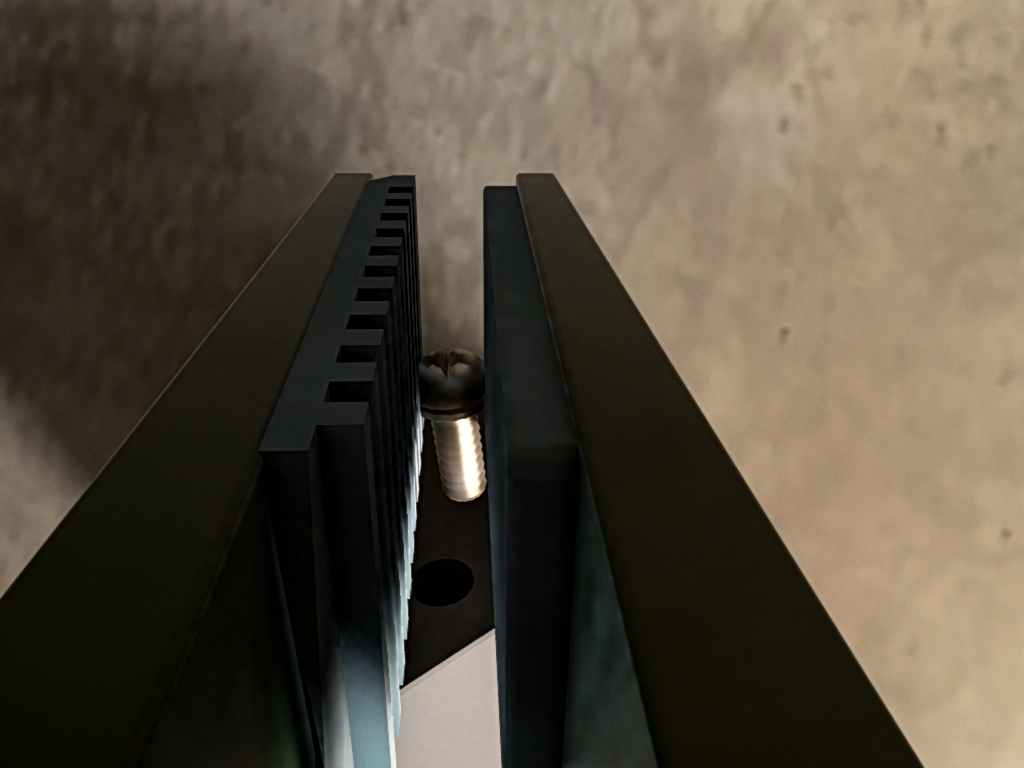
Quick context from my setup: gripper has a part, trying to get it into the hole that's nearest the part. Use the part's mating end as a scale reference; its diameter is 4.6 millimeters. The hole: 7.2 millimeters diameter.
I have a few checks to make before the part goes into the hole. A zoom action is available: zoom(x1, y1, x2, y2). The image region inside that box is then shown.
zoom(280, 200, 710, 630)
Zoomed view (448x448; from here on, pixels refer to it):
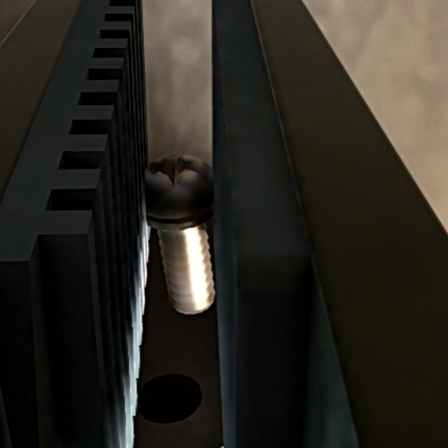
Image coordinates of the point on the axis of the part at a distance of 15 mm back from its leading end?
(174, 179)
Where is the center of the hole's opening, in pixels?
(169, 397)
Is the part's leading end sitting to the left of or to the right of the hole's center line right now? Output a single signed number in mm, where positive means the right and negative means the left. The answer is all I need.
4
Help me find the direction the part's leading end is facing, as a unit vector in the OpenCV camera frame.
[0.08, 0.80, 0.60]
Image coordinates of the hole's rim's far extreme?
(166, 374)
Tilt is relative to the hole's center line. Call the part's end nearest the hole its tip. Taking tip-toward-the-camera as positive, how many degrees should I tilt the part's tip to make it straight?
4 degrees
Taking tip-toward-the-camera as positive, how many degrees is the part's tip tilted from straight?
-4 degrees
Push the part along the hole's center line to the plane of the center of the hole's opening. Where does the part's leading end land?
(204, 389)
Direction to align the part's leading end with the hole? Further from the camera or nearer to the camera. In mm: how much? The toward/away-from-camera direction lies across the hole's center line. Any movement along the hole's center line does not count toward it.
0 mm
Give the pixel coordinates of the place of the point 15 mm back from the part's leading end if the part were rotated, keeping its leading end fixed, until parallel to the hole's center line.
(175, 172)
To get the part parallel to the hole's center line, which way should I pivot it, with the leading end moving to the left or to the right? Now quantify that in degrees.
left, 1°
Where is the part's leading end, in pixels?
(192, 299)
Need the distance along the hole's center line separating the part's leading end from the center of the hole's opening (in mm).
13 mm
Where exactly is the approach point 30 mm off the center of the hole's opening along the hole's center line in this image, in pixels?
(128, 159)
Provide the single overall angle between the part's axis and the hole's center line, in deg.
4°
